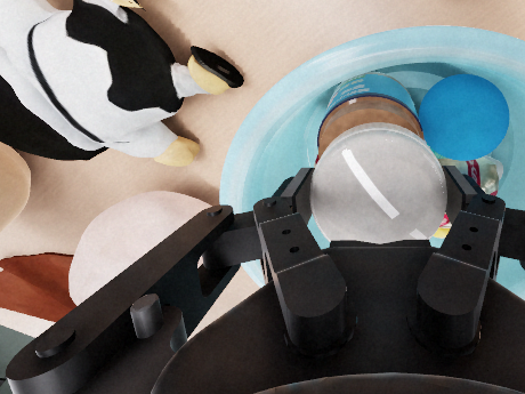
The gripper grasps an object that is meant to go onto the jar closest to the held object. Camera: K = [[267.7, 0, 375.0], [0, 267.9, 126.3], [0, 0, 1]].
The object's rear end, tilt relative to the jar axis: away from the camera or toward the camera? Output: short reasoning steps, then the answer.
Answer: Leading end at x=378, y=182
20 mm back along its center line: x=378, y=199
If it were straight, that would be at x=378, y=208
The difference has a component of 7.9 px toward the camera
At about 1.53 px/mm, that's 7.9 / 1.53 = 5.2 mm
Its rear end leans asin(5.2 / 20) = 15° that way, so its leading end points away from the camera
=> toward
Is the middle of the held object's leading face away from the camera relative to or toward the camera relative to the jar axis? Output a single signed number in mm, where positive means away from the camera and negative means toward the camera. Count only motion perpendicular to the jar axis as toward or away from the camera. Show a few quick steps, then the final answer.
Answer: Leading end at x=378, y=182, jar at x=370, y=156
Gap along the axis ≈ 12.7 mm
Pushed straight on, it lands at x=377, y=169
Its miss has a component of 12.6 px away from the camera
Scale that way ≈ 1.38 px/mm
Offset = 12.6 / 1.38 = 9.1 mm
=> 9.1
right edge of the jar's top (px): x=423, y=156
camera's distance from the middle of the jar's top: 16.0 cm
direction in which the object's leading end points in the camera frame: [0.00, -0.21, 0.98]
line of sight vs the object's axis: 24 deg
